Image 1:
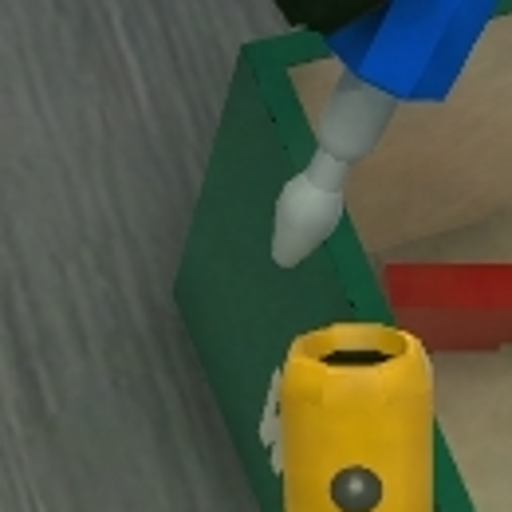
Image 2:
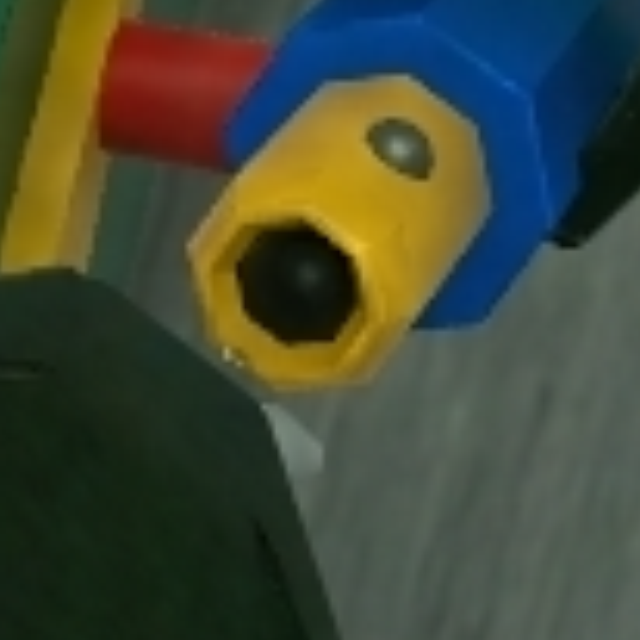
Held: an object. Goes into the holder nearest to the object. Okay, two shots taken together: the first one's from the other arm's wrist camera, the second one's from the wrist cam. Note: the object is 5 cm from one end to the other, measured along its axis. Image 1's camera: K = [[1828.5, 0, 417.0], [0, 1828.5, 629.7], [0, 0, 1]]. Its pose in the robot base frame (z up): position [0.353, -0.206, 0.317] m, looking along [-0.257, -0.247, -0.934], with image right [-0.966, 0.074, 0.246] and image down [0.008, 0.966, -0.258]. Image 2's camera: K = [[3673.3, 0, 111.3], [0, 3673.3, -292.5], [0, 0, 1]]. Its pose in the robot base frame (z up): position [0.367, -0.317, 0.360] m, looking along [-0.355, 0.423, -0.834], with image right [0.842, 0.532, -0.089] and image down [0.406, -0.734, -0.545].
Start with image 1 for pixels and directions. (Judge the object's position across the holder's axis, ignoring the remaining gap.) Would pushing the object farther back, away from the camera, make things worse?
Yes

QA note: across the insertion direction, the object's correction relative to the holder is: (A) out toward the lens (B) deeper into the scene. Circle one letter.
A

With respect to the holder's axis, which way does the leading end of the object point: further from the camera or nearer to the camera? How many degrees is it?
14° further

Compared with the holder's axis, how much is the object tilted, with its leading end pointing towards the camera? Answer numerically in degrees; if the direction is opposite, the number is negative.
-14
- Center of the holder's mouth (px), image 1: (356, 347)
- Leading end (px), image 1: (281, 262)
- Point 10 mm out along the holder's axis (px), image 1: (349, 212)
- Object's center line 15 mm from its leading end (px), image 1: (370, 88)
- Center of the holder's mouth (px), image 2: (288, 294)
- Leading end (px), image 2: (310, 459)
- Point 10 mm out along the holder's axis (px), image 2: (227, 376)
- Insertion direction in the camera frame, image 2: [0.32, -0.23, 0.92]
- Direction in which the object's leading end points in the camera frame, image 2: [0.57, 0.23, 0.79]
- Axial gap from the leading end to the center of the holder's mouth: 5.4 mm
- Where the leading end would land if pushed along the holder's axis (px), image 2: (340, 412)
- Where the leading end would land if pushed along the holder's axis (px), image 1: (286, 333)
